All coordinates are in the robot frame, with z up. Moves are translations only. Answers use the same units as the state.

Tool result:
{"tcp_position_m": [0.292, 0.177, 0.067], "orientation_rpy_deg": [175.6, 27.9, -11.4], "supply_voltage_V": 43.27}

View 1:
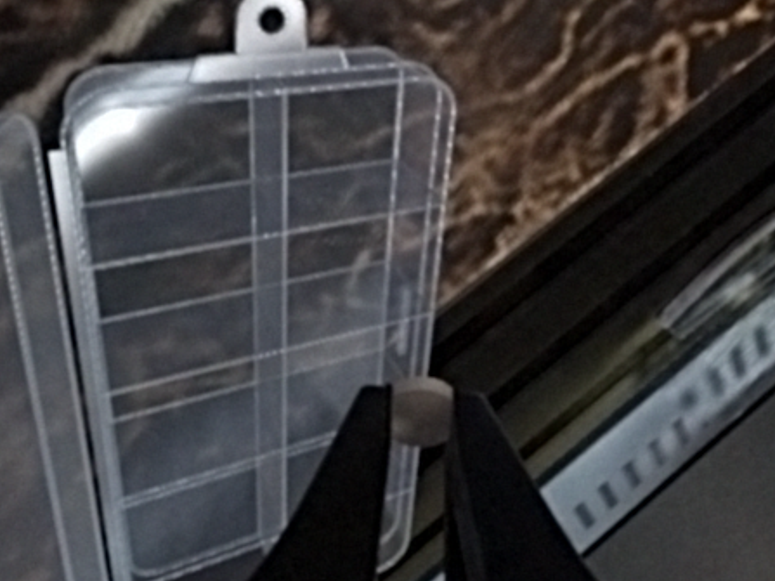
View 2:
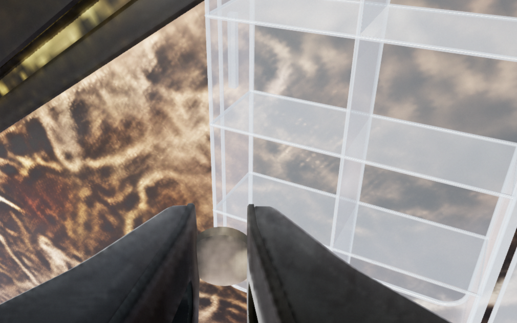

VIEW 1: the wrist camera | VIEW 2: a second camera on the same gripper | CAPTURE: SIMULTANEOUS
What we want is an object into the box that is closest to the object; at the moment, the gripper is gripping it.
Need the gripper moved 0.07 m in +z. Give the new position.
[0.292, 0.177, 0.137]

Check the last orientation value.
[175.6, 27.9, -11.4]
